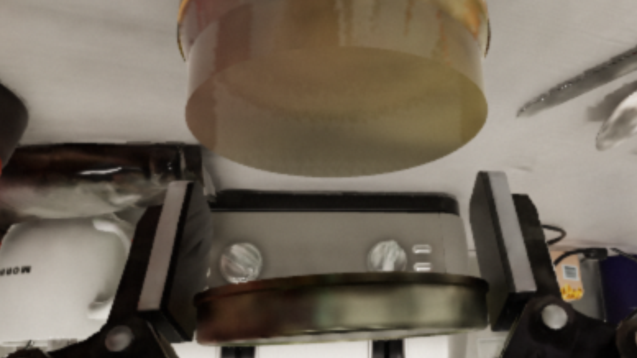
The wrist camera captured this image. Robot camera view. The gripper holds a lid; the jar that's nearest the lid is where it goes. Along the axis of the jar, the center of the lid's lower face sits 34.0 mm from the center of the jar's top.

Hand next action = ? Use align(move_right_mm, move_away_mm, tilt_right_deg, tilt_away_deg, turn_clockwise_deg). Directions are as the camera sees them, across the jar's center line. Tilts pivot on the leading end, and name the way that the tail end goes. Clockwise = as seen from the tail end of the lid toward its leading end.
align(0.3, -29.1, 0, -1, 0)
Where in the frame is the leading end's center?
[344, 293]
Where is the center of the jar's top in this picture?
[340, 129]
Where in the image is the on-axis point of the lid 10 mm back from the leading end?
[345, 332]
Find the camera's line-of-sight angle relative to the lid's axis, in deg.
84
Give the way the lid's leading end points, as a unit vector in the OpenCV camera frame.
[-0.06, -0.96, 0.29]
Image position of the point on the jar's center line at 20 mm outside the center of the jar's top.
[343, 212]
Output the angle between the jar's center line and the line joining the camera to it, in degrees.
65
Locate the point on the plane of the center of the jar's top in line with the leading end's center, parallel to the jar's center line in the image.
[340, 172]
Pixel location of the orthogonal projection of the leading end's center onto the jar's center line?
[345, 276]
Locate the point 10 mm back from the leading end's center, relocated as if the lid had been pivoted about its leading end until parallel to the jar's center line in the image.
[345, 332]
